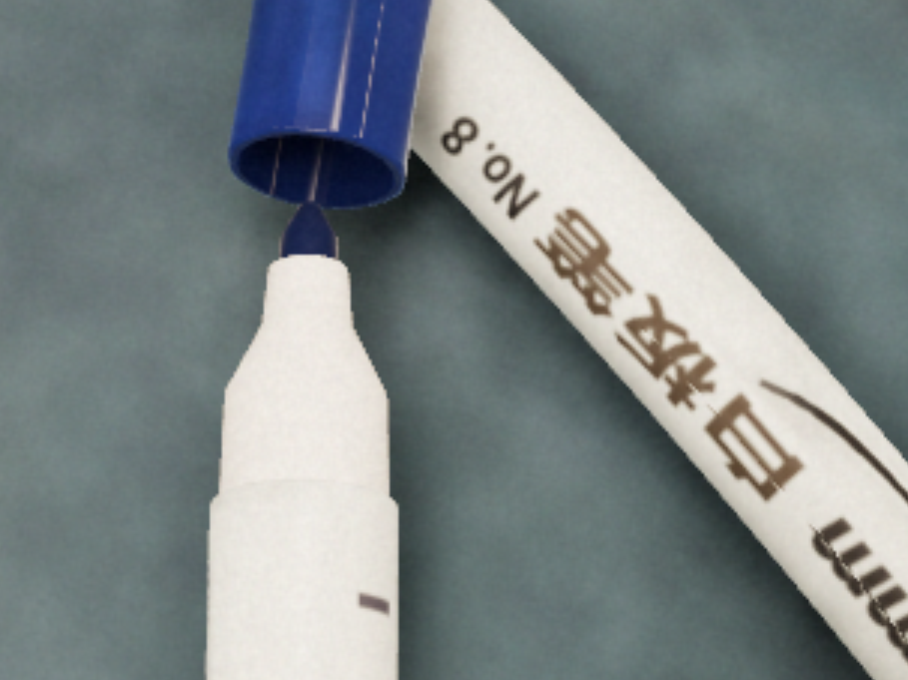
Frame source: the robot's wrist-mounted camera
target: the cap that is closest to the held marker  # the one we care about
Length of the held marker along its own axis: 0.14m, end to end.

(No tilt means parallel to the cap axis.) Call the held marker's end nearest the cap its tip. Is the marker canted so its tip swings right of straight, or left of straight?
Left
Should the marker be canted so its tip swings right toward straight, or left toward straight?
Right
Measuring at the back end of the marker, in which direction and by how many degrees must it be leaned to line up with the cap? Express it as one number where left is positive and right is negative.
+7°
